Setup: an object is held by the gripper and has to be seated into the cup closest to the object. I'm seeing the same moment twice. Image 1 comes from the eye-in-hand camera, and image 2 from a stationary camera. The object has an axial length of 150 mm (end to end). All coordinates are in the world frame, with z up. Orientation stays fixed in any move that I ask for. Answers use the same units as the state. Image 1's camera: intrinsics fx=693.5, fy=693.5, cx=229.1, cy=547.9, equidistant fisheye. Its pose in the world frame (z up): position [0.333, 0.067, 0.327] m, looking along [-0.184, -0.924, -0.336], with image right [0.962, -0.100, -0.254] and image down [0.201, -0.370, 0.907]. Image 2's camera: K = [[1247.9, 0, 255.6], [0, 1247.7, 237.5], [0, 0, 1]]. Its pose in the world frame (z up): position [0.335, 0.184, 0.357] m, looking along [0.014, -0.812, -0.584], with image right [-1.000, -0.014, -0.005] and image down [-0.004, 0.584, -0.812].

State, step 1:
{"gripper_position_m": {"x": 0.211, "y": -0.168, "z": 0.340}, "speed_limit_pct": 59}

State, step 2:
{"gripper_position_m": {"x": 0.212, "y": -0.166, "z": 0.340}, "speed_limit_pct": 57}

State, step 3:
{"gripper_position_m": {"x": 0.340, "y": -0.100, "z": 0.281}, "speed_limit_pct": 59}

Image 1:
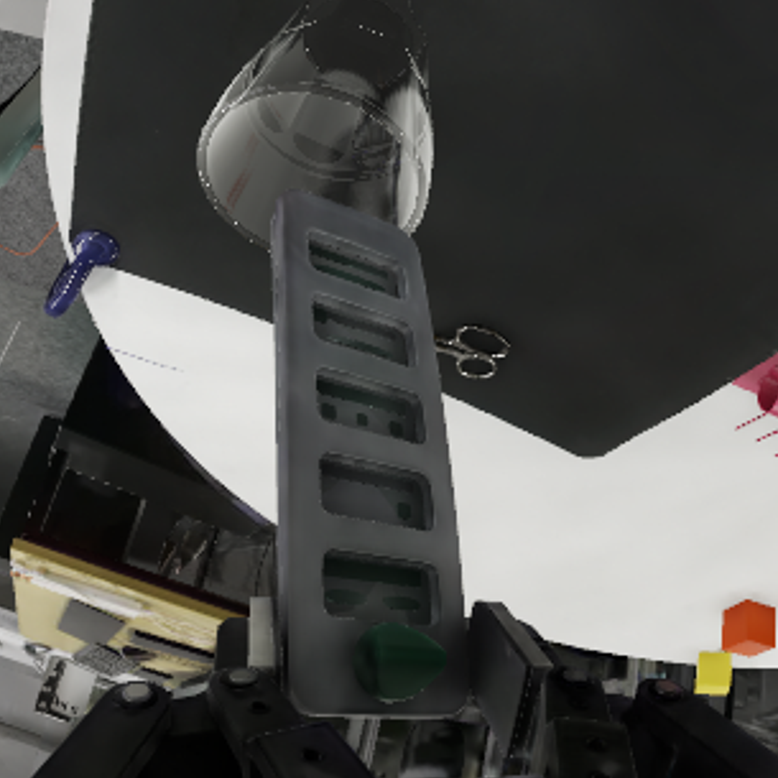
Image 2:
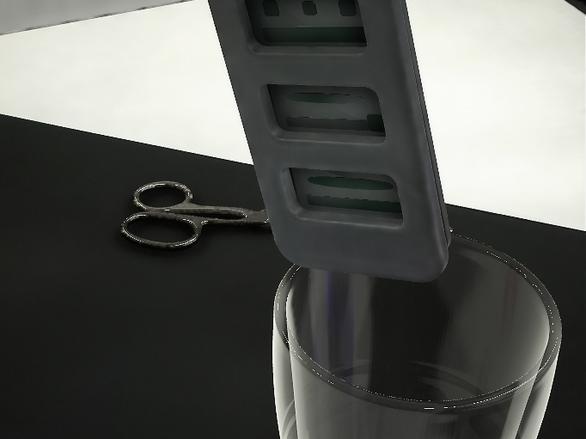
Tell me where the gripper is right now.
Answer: {"x": 0.340, "y": -0.100, "z": 0.281}

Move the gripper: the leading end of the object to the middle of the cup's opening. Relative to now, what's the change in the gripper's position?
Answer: {"x": -0.015, "y": -0.002, "z": -0.015}

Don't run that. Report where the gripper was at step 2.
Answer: {"x": 0.212, "y": -0.166, "z": 0.340}
